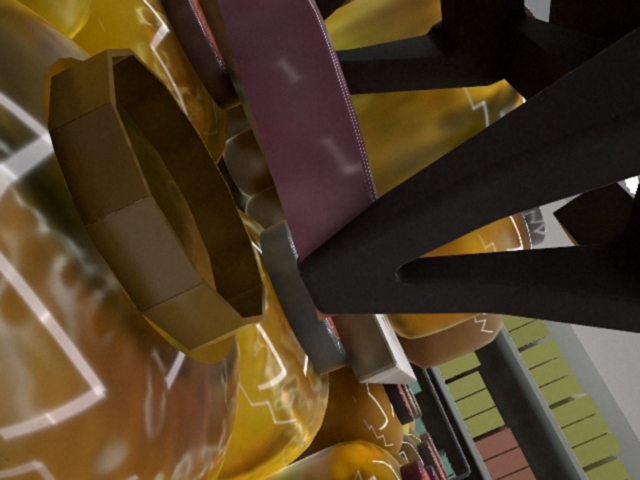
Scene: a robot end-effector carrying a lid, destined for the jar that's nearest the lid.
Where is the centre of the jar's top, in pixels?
[199, 188]
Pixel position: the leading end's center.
[268, 159]
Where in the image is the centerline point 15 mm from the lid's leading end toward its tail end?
[334, 139]
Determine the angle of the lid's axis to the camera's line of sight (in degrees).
90°
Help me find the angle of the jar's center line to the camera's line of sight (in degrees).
77°
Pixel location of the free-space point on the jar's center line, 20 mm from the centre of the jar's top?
[285, 147]
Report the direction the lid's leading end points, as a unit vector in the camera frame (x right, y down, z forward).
[-0.95, 0.30, -0.04]
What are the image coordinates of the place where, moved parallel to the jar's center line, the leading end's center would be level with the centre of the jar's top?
[205, 190]
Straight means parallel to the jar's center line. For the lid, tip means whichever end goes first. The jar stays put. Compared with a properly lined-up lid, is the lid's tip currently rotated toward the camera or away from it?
The tip is rotated 5° toward the camera.
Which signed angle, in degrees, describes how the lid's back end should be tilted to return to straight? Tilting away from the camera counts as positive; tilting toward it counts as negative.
-5°
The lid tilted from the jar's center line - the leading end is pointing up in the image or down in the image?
Up
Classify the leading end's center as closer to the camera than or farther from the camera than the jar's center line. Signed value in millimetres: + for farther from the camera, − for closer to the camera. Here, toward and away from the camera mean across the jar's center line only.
4.4
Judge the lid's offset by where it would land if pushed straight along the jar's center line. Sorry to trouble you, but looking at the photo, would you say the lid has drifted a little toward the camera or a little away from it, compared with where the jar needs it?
away
